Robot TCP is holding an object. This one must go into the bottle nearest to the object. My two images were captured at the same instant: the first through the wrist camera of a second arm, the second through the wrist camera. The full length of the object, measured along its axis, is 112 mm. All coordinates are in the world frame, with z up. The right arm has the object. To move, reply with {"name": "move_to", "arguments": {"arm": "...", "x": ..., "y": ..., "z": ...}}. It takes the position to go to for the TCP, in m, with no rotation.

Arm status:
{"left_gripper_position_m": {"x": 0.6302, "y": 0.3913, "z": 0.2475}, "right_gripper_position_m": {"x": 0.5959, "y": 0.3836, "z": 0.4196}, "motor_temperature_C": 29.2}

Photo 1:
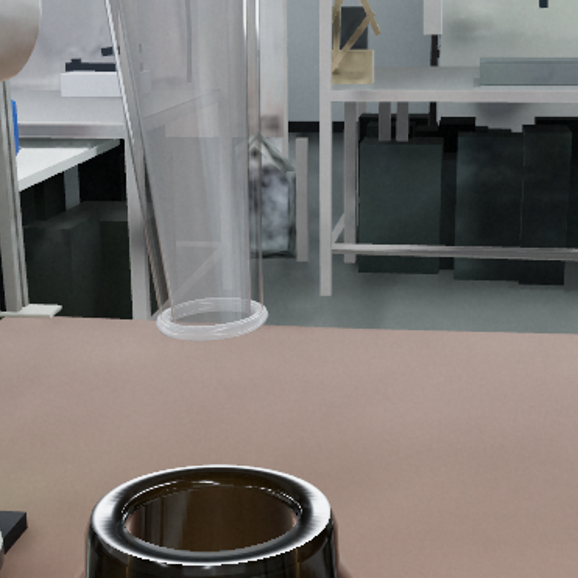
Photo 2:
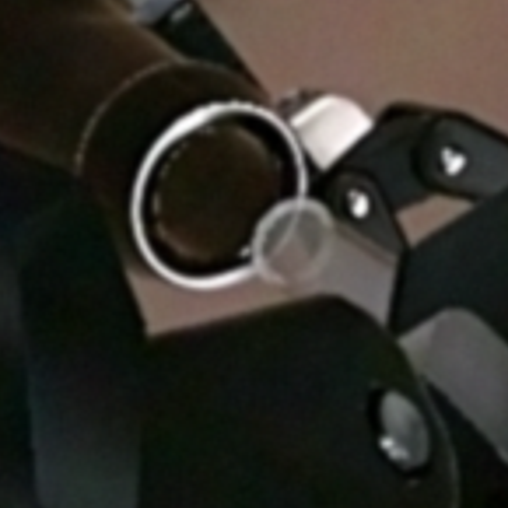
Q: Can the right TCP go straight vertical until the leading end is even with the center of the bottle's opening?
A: {"name": "move_to", "arguments": {"arm": "right", "x": 0.5959, "y": 0.3836, "z": 0.3973}}
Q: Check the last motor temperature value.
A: 29.2 C
